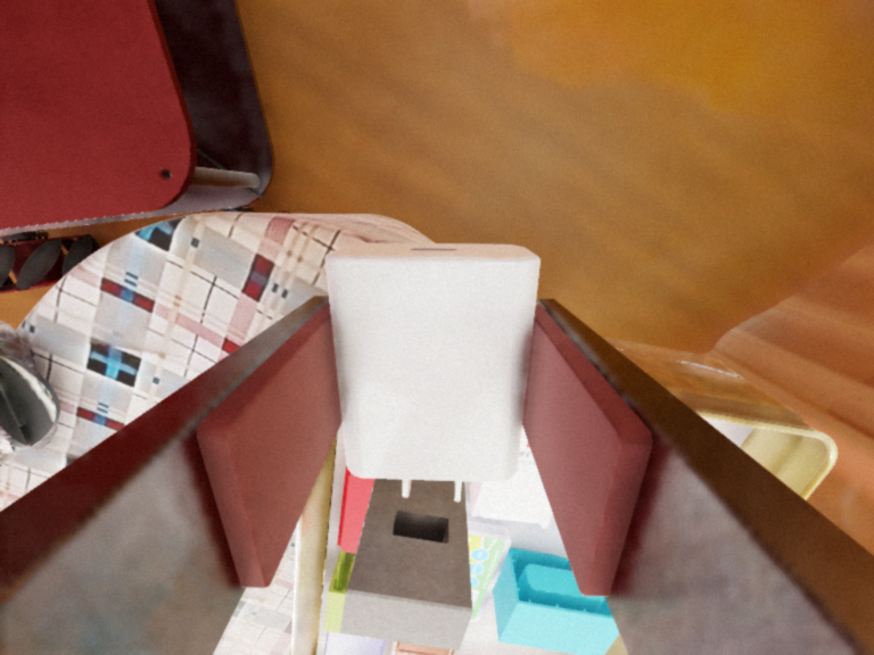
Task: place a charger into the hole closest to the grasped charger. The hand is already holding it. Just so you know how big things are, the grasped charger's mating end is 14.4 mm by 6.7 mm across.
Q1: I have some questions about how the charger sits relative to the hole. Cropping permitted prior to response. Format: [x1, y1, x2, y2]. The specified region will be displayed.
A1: [230, 275, 610, 655]
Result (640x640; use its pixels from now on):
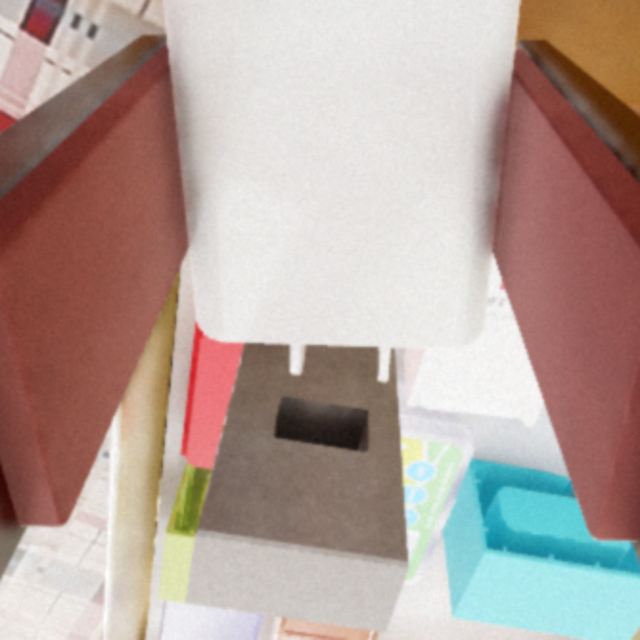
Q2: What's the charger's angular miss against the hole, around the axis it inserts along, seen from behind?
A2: 3 degrees clockwise
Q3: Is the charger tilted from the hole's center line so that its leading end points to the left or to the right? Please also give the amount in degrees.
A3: right, 10 degrees
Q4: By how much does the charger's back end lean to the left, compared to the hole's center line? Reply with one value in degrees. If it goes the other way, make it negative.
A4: 10
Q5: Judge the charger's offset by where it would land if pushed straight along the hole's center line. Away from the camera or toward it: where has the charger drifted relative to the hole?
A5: Toward it
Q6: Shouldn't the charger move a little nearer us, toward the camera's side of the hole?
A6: No
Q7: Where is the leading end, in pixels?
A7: (340, 370)
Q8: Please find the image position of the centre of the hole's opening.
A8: (322, 423)
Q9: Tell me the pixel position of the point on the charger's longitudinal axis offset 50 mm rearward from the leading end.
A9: (340, 46)
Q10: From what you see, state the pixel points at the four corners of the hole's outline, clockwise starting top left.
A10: (279, 395), (368, 410), (368, 452), (273, 437)
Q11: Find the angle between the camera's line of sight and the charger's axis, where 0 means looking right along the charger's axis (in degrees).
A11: 44 degrees
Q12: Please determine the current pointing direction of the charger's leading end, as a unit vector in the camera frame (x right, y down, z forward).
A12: [-0.01, 0.94, 0.35]
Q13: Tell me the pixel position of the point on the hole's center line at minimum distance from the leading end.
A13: (341, 346)
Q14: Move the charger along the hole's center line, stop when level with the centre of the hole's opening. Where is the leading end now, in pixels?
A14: (321, 449)
